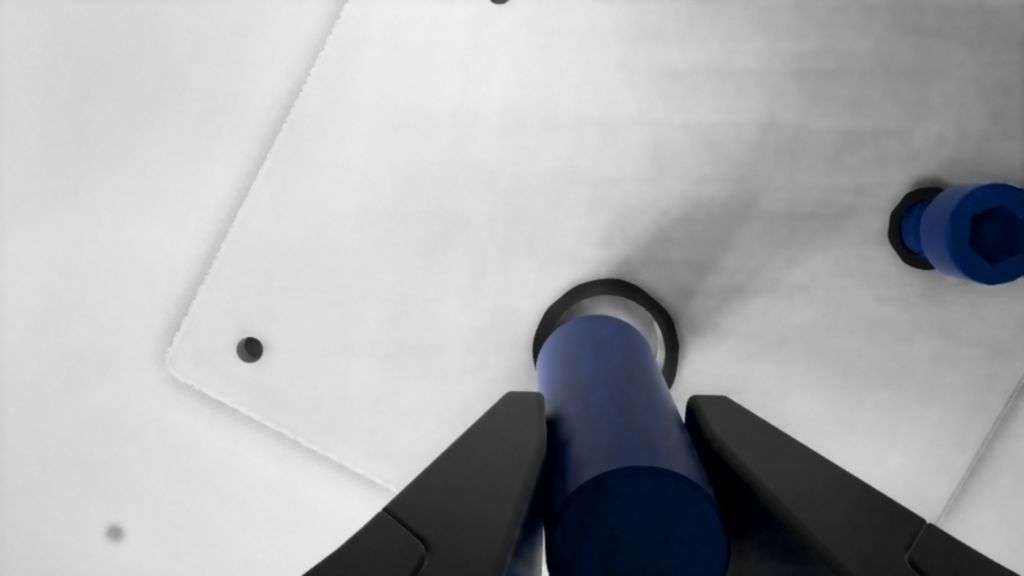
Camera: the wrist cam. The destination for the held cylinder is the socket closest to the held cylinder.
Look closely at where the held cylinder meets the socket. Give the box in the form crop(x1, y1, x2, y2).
crop(280, 116, 740, 576)
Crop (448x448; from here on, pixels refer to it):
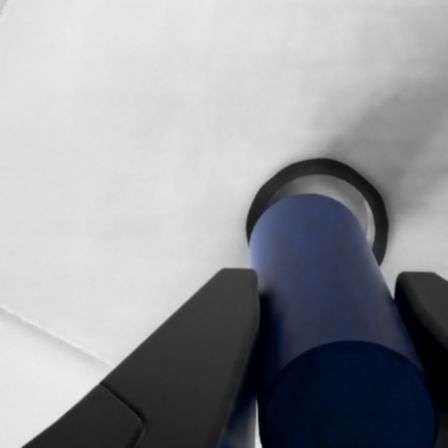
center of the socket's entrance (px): (317, 232)
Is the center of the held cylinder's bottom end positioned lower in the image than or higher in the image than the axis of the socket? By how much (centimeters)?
lower, 0.09 cm
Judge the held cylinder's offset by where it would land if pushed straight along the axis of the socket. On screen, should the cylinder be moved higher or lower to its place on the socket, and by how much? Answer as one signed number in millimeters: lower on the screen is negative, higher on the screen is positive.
+0.9 mm
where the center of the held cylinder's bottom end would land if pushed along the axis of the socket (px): (301, 237)
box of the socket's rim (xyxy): [259, 174, 375, 289]
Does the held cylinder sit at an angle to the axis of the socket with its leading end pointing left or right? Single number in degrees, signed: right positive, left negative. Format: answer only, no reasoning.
1
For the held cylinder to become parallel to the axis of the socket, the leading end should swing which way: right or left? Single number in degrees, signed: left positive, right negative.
1
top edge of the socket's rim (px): (318, 173)
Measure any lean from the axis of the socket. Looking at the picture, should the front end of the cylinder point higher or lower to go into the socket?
lower
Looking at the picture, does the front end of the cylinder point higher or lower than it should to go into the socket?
higher
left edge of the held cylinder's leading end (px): (248, 248)
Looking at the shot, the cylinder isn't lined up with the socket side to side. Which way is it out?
Left
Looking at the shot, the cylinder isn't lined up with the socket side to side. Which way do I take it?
Right
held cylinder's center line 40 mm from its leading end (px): (338, 378)
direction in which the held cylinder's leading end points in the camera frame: [0.01, -0.24, 0.97]
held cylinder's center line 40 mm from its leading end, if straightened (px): (344, 324)
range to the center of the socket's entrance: 14.4 cm
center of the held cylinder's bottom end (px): (307, 248)
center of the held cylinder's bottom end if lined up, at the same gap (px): (324, 242)
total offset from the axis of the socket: 0.25 cm
